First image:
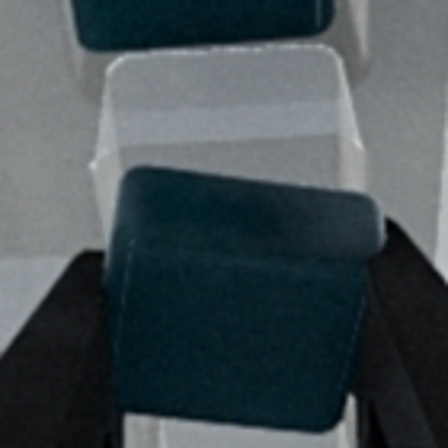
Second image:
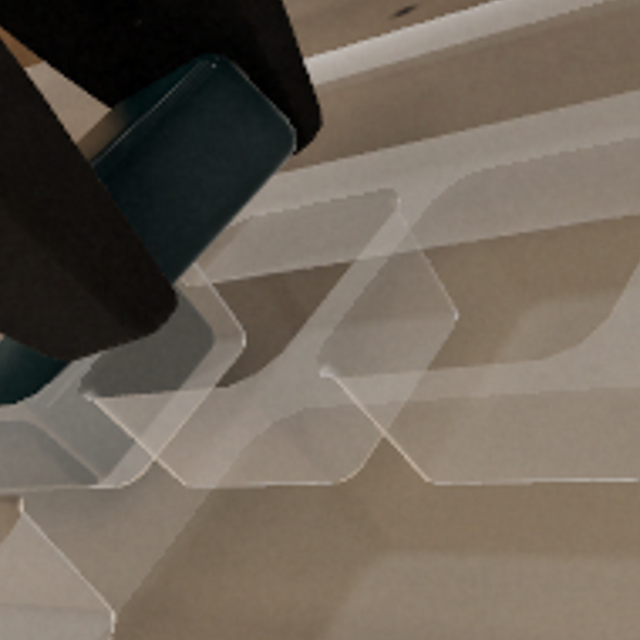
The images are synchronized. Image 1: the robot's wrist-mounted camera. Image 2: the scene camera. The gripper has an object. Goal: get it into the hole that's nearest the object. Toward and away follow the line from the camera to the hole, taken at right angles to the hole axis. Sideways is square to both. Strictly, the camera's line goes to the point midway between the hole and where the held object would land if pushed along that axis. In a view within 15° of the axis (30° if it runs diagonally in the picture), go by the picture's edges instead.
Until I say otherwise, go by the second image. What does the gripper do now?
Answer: Tilt the object's tail end 8° right and 7° closer to the camera, pivoting on its leading end. Roll it 11° counterclockwise, as seen from its tail end. Shift the object 0.15 cm right and 0.23 cm closer to the camera. Then slide it straight in.
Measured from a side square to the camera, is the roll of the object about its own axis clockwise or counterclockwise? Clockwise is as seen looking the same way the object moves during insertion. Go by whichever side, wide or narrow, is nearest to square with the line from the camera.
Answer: Counterclockwise
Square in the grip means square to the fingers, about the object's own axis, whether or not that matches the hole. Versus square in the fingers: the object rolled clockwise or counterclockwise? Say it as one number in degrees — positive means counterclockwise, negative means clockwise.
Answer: -9
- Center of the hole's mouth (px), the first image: [233, 234]
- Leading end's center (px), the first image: [234, 262]
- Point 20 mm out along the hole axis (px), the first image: [244, 435]
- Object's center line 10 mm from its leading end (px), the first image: [232, 350]
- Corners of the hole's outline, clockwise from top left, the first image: [85, 149], [368, 133], [363, 305], [116, 319]
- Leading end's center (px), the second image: [178, 246]
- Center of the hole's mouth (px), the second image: [239, 291]
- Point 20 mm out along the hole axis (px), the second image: [73, 81]
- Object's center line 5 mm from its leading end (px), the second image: [130, 200]
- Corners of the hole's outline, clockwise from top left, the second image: [226, 223], [411, 186], [256, 382], [64, 398]
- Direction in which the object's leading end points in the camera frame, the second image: [0.59, 0.68, 0.44]
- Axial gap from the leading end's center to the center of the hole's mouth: 0.51 cm
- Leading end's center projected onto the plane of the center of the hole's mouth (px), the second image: [217, 294]
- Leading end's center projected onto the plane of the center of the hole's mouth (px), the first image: [232, 214]
